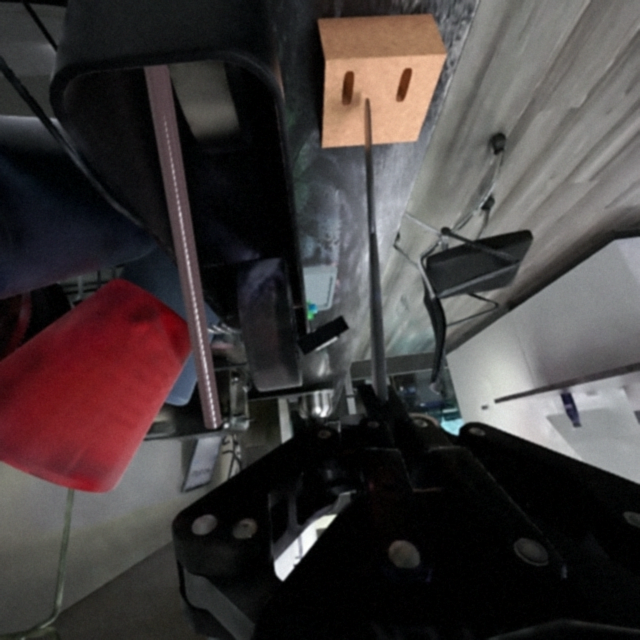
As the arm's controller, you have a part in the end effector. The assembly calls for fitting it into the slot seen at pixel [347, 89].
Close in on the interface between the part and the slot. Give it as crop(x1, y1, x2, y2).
crop(310, 40, 440, 170)
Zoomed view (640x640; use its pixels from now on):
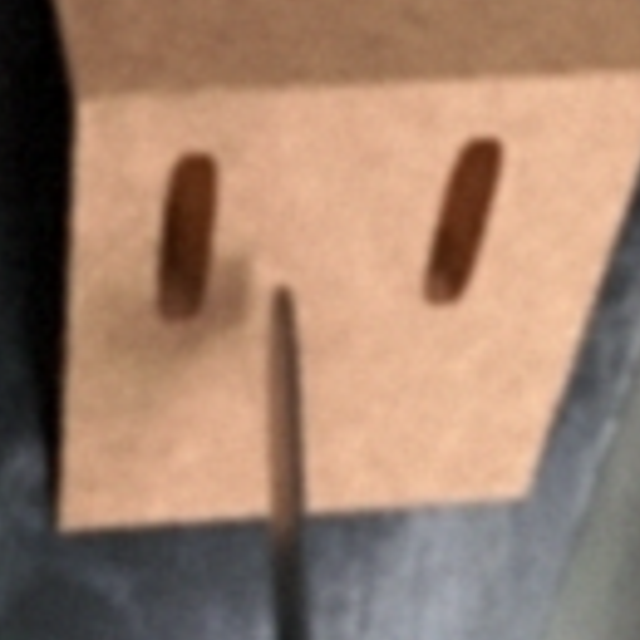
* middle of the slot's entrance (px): (186, 242)
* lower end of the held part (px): (278, 305)
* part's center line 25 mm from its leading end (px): (285, 448)
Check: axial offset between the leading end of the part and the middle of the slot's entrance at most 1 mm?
no
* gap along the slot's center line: 6.1 mm
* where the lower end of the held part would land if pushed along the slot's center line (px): (270, 273)
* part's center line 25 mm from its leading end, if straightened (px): (312, 446)
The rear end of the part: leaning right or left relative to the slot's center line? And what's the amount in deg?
8° left
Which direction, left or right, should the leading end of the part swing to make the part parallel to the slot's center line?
left
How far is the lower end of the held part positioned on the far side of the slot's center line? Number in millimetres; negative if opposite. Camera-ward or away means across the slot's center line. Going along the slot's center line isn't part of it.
8.6
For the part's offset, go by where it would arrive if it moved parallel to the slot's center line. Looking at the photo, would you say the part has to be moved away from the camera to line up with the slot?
No
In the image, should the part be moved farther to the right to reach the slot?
No
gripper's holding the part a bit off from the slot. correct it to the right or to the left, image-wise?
to the left
